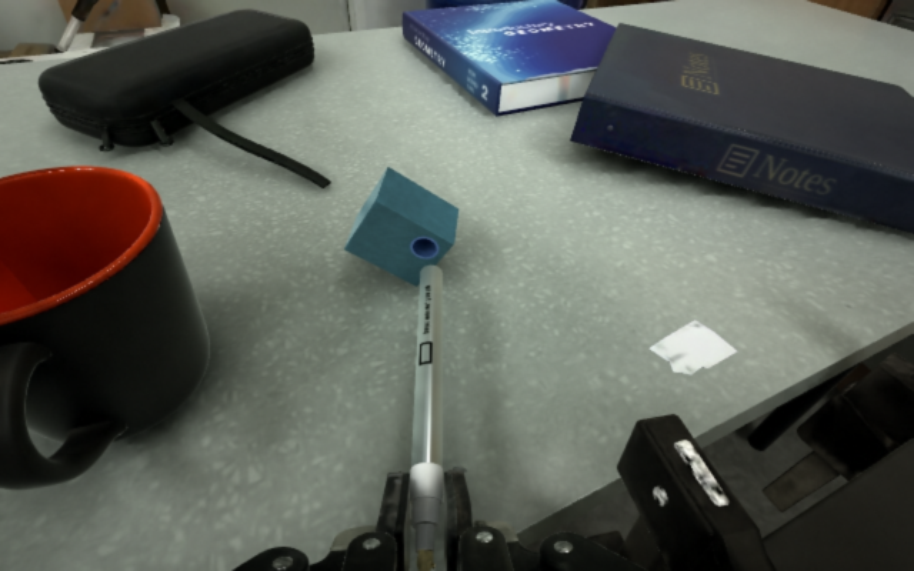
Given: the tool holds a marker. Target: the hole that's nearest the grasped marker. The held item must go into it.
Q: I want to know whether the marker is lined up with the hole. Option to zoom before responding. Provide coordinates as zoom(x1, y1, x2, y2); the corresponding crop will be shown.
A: zoom(380, 200, 530, 350)
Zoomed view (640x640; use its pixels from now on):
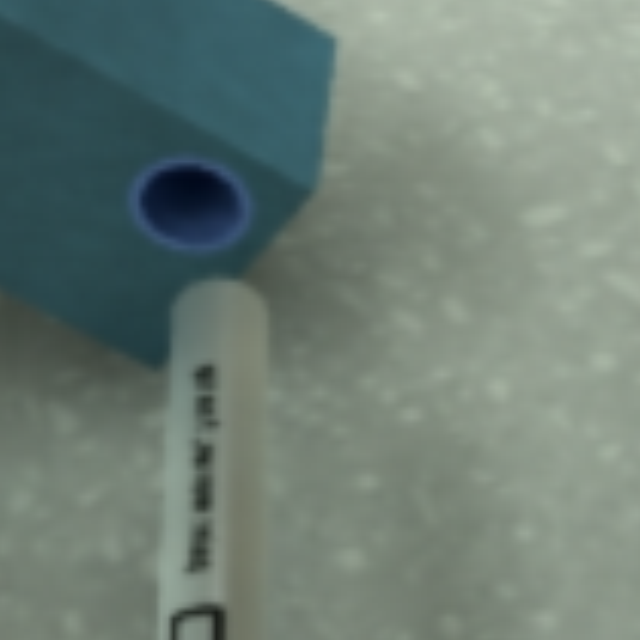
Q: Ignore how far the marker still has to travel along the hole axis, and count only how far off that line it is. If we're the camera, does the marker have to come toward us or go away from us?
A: away from us
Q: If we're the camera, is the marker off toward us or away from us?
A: toward us
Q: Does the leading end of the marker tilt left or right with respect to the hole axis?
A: left
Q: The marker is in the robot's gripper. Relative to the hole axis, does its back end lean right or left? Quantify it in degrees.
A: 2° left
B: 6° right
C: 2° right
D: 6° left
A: B
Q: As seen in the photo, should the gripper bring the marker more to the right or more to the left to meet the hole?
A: It should bring it more to the left.
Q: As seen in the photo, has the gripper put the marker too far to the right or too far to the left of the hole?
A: It has put it too far to the right.
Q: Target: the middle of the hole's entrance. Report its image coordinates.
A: x=191, y=205
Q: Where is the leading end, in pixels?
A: x=219, y=307
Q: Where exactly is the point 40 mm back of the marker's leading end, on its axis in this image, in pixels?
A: x=214, y=577
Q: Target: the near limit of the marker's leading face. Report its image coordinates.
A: x=226, y=272
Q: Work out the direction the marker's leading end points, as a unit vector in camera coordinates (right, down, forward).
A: [-0.03, -0.70, 0.71]
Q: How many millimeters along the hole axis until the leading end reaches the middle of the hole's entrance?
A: 21 mm
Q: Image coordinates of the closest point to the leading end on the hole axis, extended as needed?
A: x=168, y=319
